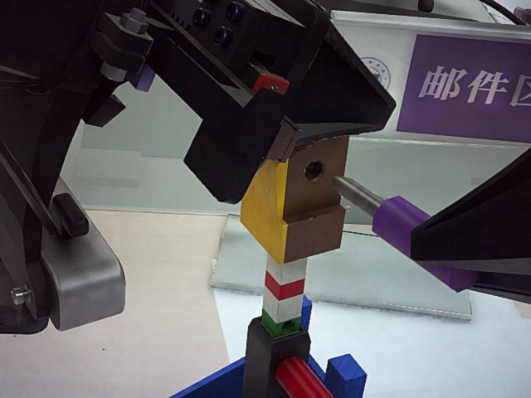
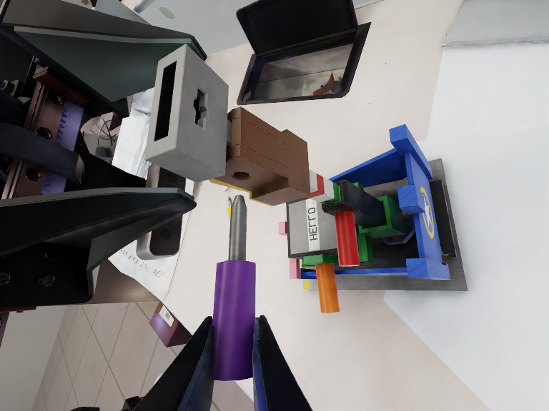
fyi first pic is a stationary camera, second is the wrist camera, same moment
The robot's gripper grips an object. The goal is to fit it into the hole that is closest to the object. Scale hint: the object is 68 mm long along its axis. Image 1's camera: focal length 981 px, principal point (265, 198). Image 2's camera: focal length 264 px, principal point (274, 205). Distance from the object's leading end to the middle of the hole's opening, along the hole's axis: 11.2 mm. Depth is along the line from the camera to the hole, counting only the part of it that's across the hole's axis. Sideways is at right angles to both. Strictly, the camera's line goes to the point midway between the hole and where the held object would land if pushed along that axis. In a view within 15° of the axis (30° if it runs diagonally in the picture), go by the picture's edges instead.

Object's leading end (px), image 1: (335, 180)
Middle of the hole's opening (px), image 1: (314, 171)
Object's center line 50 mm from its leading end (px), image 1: (429, 243)
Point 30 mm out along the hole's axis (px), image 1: (359, 213)
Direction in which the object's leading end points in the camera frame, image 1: [-0.55, -0.43, 0.72]
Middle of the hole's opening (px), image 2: (241, 175)
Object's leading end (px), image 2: (239, 196)
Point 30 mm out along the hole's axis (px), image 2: (239, 239)
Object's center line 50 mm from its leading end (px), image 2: (234, 318)
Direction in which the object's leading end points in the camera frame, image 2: [-0.02, -0.92, 0.40]
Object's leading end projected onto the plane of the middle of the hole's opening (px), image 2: (239, 173)
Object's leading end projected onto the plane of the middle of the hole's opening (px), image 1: (319, 164)
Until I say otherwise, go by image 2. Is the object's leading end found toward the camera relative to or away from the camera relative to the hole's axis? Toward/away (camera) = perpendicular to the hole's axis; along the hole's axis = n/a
Toward
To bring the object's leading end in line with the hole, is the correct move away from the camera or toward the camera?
Away
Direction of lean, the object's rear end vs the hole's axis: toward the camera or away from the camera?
Toward
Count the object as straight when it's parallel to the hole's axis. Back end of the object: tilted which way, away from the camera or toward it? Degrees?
Toward the camera, 5.9°
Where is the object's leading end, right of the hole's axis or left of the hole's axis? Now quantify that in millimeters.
Left, 0.6 mm
